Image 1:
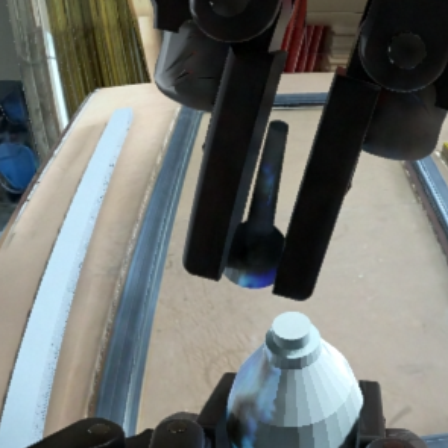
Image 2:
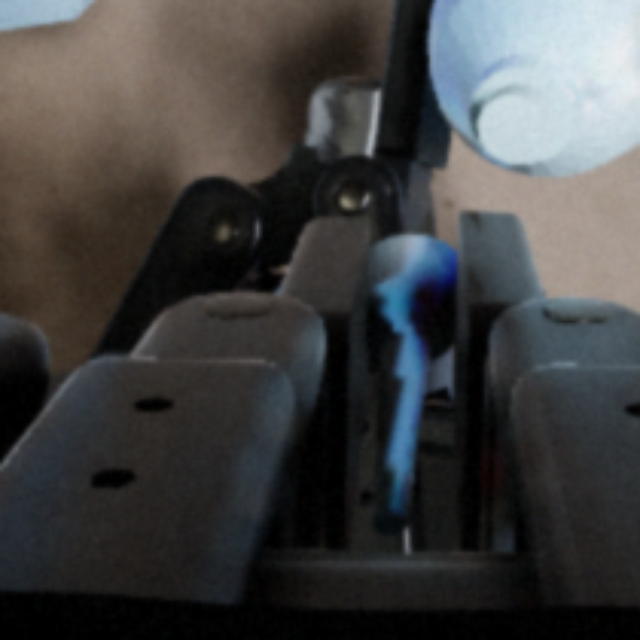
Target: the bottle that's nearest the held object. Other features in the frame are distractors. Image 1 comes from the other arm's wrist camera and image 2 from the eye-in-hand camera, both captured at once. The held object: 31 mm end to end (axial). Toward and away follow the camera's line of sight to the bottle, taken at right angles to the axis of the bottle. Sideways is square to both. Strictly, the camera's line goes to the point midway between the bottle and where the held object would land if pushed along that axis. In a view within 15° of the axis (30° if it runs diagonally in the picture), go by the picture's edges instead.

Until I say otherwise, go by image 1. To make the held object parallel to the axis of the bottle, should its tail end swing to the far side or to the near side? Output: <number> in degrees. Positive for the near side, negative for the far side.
-10.4
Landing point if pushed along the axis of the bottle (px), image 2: [466, 186]
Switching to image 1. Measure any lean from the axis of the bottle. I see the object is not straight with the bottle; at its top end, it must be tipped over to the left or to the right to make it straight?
It must be tipped to the left.
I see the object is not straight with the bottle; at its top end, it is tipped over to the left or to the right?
It is tipped to the right.
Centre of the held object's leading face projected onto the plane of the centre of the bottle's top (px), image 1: [262, 349]
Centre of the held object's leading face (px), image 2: [411, 285]
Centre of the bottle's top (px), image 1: [291, 325]
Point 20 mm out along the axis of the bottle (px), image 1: [289, 257]
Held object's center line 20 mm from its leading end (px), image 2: [397, 421]
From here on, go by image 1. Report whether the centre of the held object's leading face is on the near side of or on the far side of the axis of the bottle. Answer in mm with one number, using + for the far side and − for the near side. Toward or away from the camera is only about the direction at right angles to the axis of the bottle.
-7
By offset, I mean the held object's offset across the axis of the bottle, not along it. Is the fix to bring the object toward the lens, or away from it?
Away from the lens, 7 mm.
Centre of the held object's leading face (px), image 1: [253, 261]
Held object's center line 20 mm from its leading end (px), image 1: [267, 180]
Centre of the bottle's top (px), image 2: [513, 129]
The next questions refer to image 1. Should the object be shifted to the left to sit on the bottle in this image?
No
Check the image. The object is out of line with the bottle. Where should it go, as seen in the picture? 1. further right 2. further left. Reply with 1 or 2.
1
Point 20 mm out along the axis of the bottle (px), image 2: [476, 201]
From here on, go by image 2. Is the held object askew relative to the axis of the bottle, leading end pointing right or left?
Left
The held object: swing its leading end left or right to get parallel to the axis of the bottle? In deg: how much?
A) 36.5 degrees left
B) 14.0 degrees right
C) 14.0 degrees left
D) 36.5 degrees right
B
